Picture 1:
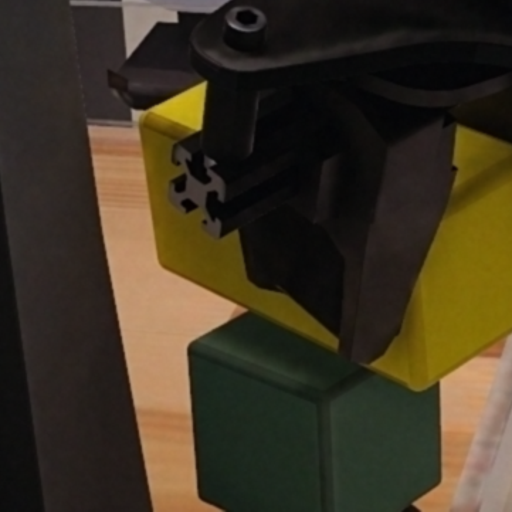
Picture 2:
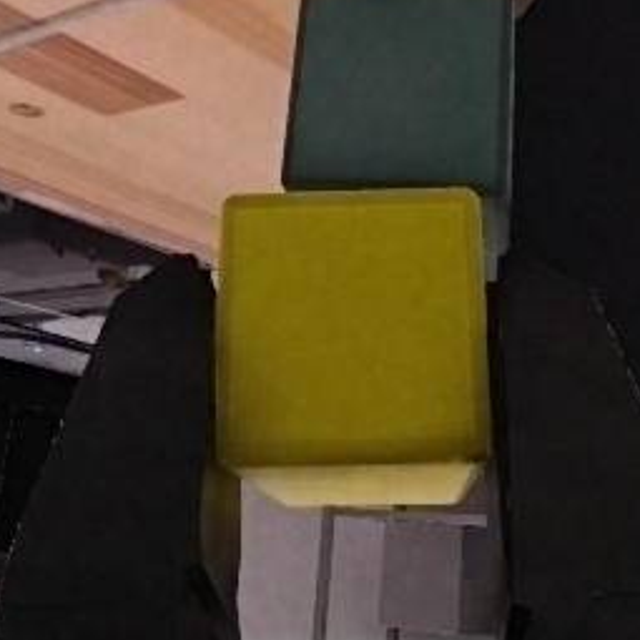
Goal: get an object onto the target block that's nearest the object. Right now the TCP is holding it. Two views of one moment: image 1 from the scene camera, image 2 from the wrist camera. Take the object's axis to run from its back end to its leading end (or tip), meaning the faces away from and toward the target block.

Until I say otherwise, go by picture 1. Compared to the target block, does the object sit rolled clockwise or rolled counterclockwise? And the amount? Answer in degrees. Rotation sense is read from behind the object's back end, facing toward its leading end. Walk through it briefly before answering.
Across its leading end, its midline runs from x=280, y=331 to x=407, y=255
Matched to the target block, that would run from x=286, y=333 to x=401, y=253
So it's rolled about 5° clockwise
Final answer: 5 degrees clockwise

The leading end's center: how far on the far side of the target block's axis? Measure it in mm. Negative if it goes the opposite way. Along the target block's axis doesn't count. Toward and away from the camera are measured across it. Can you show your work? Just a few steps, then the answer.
Picture 1: leading end at x=345, y=292, target block at x=312, y=333
Picture 2: leading end at x=360, y=261, target block at x=401, y=225
Let g be the gap along the axis, d the offset away from picture 1's camera, and s the offset to the right in picture 1
s ≈ 5.4 mm
In picture 1 it looks 6.2 mm out along the axis: 0.88 g + 0.47 d = 6.2
In picture 2 it looks -5.2 mm across the axis (right is positive): -0.66 d - 0.75 s = -5.2
Solving: g = 6.1 mm, d = 1.7 mm
Final answer: +1.7

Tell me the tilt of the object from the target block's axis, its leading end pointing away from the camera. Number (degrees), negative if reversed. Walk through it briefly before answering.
If it were straight, the object would be seen about 63° from end-on
It's seen about 59° from end-on
Its back end leans 63 - 59 = 4° toward the camera, so its leading end points away from the camera
Final answer: +4

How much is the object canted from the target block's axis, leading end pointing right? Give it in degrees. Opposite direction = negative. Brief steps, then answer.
Leading end at x=345, y=292
10 mm back along its center line: x=339, y=238
If it were straight, that would be at x=342, y=235
The difference has a component of 3.4 px left
At about 6.4 px/mm, that's 3.4 / 6.4 = 0.5 mm
Its back end leans asin(0.5 / 10) = 3° that way, so its leading end points right
Final answer: +3

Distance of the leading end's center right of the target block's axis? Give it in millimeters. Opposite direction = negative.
+5.4
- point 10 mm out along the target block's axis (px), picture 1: x=310, y=277
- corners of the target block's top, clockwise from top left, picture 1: x=181, y=342, x=303, y=275, x=443, y=324, x=322, y=398
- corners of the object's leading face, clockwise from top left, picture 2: x=219, y=189, x=479, y=181, x=456, y=311, x=279, y=315
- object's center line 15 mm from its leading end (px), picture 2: x=361, y=374
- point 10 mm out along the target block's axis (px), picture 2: x=396, y=296
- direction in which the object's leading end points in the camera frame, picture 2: [-0.01, -0.92, 0.38]
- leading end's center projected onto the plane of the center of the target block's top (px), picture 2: x=363, y=218
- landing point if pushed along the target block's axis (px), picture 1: x=346, y=326

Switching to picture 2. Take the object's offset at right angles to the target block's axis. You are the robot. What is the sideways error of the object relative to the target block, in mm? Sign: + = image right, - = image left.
-5.3 mm
